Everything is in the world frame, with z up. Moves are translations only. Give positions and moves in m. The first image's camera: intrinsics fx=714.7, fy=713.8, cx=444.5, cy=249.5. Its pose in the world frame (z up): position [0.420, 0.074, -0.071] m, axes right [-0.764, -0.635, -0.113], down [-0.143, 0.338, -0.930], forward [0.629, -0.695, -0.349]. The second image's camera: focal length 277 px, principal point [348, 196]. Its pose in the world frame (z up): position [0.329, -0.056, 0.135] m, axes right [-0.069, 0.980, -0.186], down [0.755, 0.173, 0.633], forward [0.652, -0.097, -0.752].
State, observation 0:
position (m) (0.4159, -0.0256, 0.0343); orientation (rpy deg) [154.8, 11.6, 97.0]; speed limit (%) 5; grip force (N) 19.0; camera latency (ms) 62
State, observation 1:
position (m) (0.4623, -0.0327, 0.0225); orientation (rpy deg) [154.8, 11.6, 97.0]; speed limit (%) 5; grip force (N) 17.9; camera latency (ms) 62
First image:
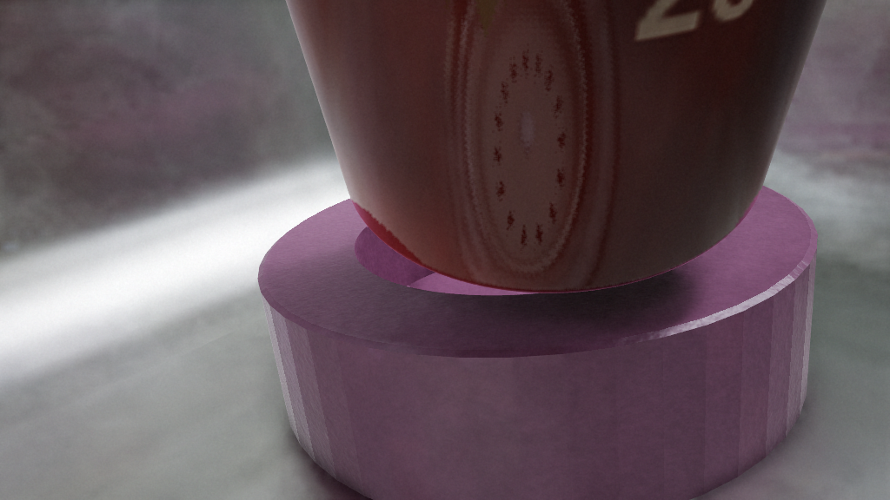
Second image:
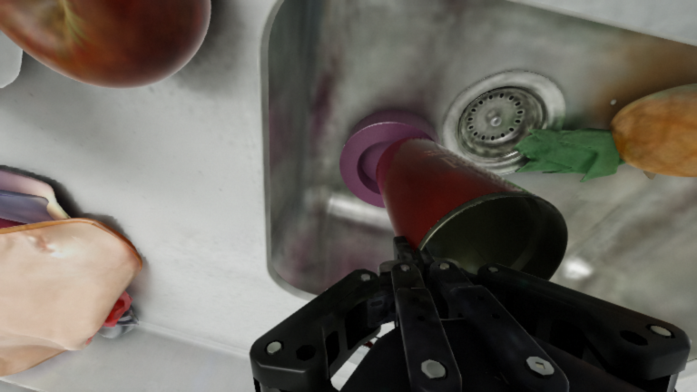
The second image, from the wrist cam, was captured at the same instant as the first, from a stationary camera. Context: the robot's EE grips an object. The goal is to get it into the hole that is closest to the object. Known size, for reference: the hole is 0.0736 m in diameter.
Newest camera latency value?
62 ms

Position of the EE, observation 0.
(0.4159, -0.0256, 0.0343)

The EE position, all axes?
(0.4623, -0.0327, 0.0225)

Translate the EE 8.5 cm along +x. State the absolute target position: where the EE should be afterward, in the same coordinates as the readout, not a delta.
(0.5473, -0.0327, 0.0225)
